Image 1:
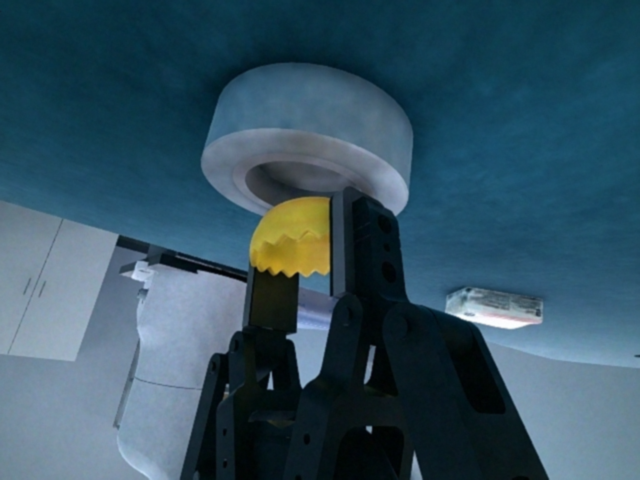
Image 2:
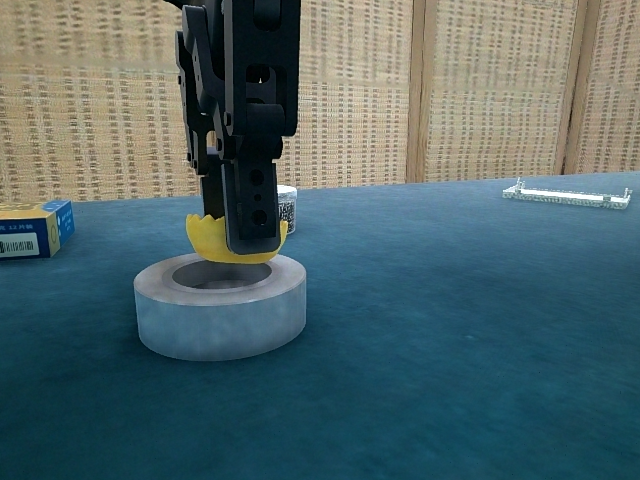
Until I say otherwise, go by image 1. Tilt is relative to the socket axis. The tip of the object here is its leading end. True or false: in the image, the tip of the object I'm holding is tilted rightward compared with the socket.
False
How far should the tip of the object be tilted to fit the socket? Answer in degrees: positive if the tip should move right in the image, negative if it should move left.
+13.6°
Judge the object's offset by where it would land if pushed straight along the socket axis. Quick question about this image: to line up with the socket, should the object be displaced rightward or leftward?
It should be displaced leftward.
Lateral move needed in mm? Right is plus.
-3 mm
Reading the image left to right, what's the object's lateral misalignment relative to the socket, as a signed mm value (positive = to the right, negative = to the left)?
+3 mm
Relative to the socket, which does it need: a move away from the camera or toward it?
toward
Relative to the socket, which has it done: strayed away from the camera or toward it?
away
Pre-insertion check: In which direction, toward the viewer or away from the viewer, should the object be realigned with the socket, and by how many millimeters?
Toward the viewer, 6 mm
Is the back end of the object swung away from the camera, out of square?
No
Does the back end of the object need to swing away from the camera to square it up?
Yes
